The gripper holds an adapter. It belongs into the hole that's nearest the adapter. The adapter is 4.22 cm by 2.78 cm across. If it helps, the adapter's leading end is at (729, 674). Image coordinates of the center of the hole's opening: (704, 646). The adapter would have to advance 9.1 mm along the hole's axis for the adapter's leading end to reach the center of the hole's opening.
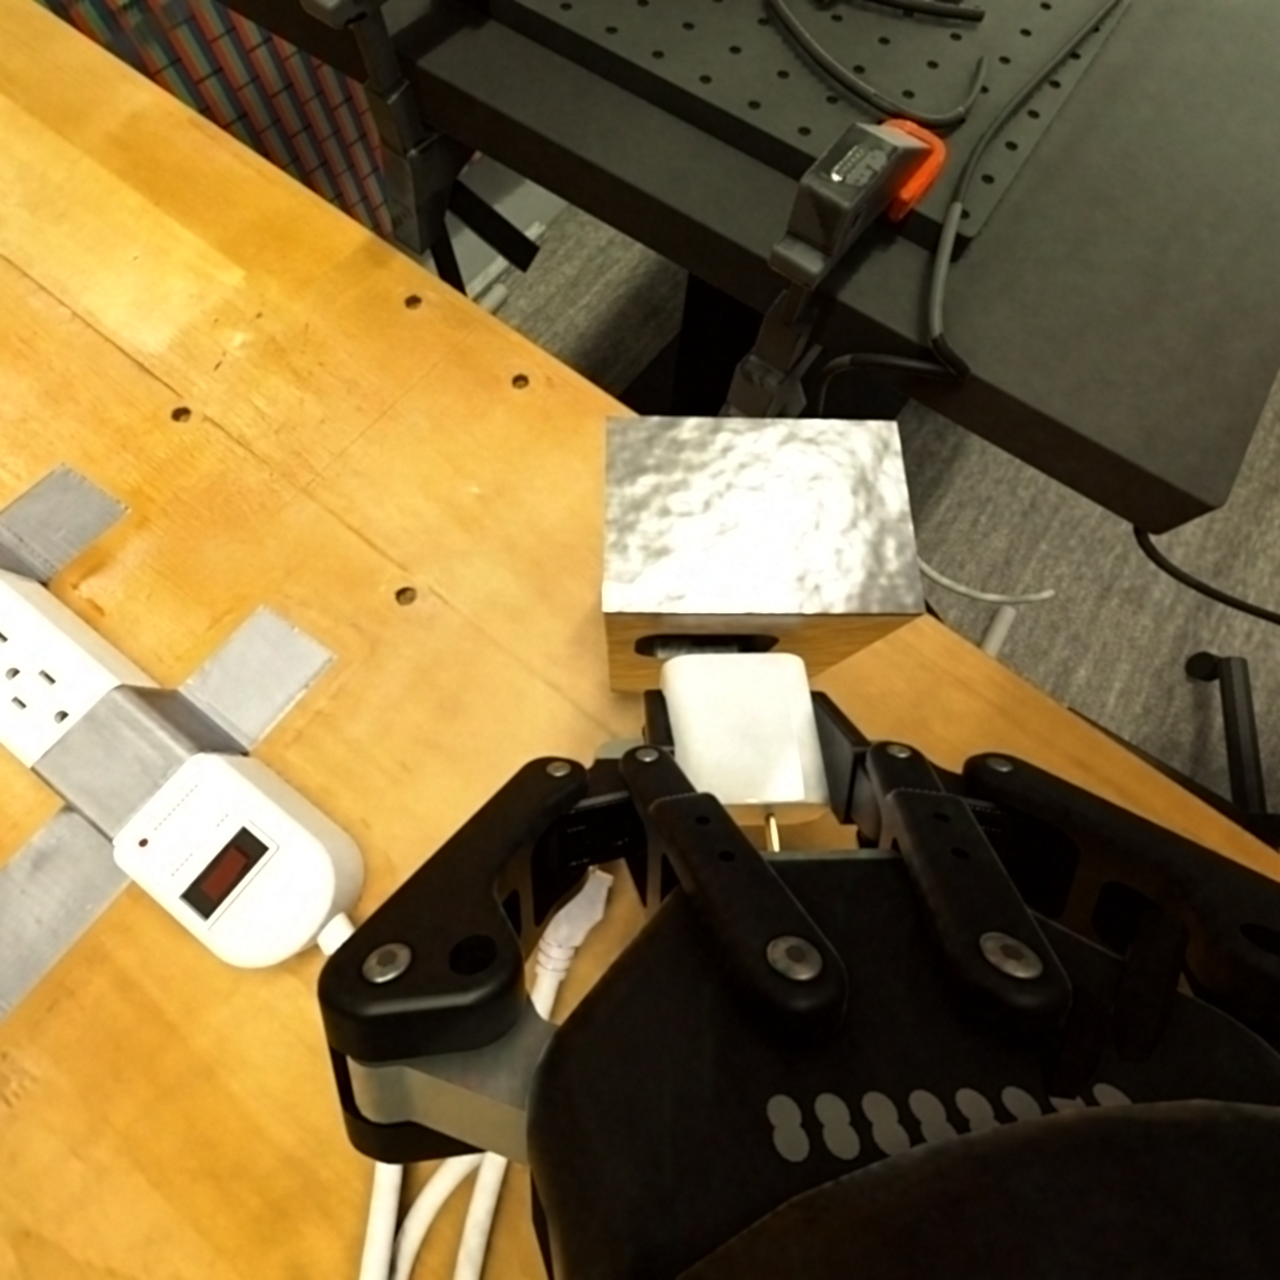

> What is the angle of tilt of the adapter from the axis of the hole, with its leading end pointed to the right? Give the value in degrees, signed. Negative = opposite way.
-3

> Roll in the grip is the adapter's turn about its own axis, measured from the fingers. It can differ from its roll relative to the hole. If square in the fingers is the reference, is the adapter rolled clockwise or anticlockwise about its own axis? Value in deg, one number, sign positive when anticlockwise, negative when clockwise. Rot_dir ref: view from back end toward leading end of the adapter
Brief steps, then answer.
Across its leading end, its midline runs from (660, 675) to (798, 673)
Square in the fingers, that would run from (660, 674) to (797, 674)
So it's rolled about 1° anticlockwise
Answer: 1

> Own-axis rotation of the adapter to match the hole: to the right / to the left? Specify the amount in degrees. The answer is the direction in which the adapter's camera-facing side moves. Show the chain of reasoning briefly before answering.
Across its leading end, its midline runs from (660, 675) to (798, 673)
Matched to the hole, that would run from (660, 674) to (797, 674)
So it's rolled about 2° to the left
Answer: Right, 2°

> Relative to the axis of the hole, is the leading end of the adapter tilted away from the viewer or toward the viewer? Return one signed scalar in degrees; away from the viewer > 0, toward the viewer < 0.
14

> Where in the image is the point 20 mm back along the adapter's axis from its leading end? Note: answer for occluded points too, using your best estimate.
(736, 737)

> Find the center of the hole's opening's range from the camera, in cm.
16.8 cm

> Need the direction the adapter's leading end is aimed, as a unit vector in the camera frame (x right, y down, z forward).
[-0.02, -0.87, 0.49]

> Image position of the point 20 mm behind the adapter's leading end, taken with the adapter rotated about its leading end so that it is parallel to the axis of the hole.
(732, 740)

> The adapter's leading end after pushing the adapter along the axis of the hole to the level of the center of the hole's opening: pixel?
(727, 645)
